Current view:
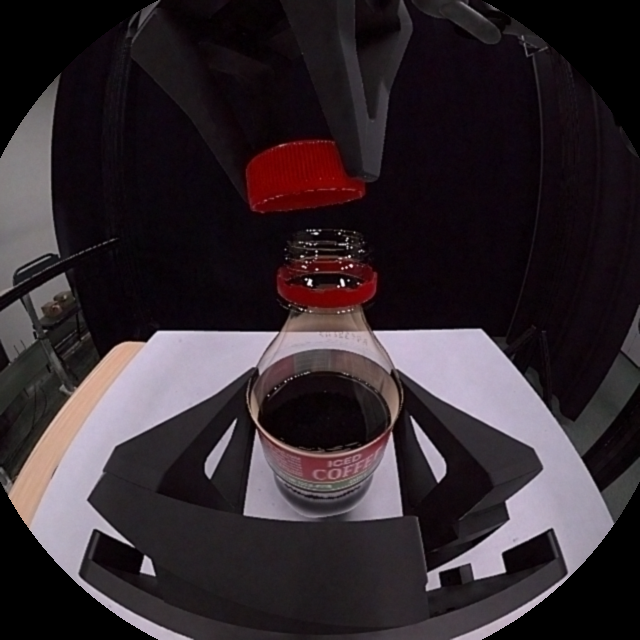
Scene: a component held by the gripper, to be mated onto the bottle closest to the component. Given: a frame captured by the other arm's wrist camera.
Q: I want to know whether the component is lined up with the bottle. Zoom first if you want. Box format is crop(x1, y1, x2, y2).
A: crop(190, 100, 410, 320)
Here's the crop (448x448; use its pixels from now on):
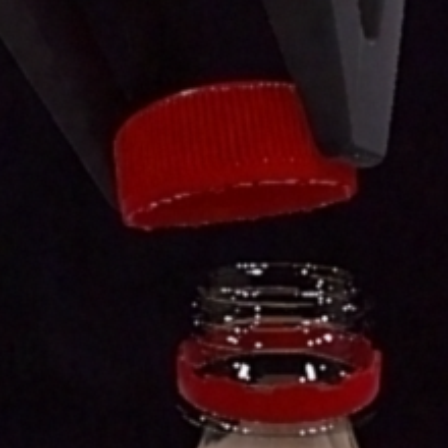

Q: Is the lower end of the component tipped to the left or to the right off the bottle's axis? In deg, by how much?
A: right, 7.2°

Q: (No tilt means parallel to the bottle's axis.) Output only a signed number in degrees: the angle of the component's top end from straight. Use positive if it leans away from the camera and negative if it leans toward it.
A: 10.0

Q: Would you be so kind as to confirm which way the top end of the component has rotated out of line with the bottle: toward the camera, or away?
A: Away
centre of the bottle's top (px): (279, 275)
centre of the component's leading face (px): (240, 208)
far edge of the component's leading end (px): (246, 221)
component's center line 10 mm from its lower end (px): (230, 136)
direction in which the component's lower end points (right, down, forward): [0.13, 0.94, 0.33]
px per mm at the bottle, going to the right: 7.1
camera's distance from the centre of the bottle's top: 7.2 cm
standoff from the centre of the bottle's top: 10 mm
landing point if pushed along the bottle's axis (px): (241, 281)
